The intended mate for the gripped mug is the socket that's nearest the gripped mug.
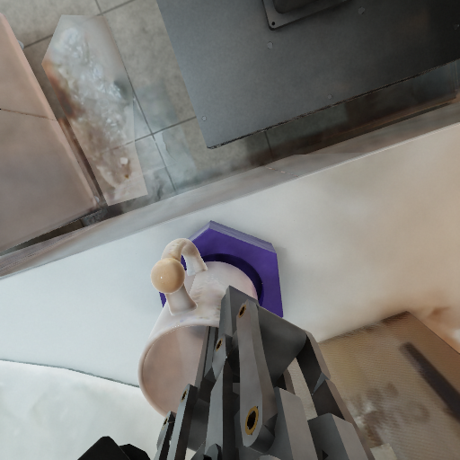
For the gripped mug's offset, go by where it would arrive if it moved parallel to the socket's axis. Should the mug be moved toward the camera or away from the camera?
toward the camera

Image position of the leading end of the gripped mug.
(214, 299)

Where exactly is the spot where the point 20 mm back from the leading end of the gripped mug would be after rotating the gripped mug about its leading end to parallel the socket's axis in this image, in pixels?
(213, 311)

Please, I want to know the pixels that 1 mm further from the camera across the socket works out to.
0.9

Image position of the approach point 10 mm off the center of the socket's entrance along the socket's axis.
(219, 299)

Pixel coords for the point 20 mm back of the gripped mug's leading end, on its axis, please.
(212, 311)

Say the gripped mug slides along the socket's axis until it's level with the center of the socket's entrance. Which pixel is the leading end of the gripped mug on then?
(214, 297)

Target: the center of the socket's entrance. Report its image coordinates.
(220, 294)

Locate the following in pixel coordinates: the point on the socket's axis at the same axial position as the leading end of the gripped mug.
(220, 297)

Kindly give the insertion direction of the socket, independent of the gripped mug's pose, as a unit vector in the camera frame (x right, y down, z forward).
[0.00, -0.26, 0.96]

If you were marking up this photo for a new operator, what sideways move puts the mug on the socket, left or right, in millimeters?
Right, 5 mm

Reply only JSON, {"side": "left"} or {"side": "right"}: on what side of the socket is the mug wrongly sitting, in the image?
{"side": "left"}
